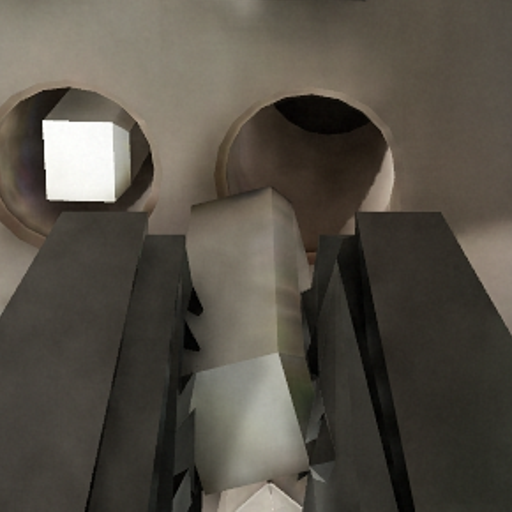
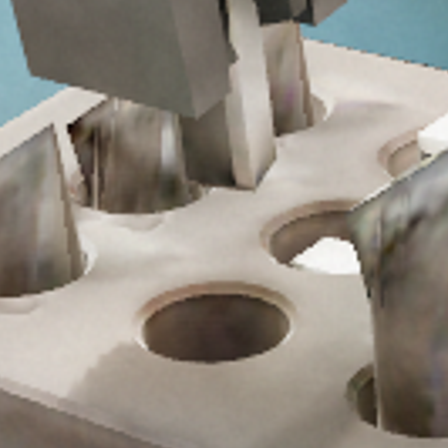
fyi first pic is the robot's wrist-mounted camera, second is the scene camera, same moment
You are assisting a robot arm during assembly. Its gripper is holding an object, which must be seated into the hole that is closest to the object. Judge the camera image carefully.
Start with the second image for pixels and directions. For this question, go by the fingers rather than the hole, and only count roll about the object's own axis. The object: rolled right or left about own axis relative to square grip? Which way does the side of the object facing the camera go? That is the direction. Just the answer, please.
right

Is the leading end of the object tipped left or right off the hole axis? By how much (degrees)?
2° right

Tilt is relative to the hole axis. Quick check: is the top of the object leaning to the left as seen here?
Yes.

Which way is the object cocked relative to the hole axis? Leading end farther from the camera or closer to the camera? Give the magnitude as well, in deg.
6° farther

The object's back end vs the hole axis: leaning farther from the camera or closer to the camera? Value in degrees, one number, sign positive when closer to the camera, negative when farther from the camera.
6

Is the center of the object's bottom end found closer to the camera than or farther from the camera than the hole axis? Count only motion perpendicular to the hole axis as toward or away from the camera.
farther

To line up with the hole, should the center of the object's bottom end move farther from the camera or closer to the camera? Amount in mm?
2.0 mm closer

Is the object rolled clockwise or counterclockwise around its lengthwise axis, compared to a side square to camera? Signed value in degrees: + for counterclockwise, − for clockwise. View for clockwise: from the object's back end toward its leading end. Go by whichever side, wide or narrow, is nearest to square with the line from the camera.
-25
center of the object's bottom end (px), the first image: (251, 238)
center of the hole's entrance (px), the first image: (309, 178)
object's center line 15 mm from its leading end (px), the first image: (251, 341)
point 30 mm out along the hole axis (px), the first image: (271, 383)
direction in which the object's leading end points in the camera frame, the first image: [-0.02, -0.29, 0.96]
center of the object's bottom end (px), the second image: (227, 174)
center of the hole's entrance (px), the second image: (214, 321)
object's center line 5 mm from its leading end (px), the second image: (219, 120)
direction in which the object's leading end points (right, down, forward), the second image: [0.21, 0.86, 0.46]
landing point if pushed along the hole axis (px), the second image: (238, 308)
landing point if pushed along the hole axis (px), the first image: (269, 172)

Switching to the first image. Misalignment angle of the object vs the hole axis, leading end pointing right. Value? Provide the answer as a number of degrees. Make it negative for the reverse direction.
-5
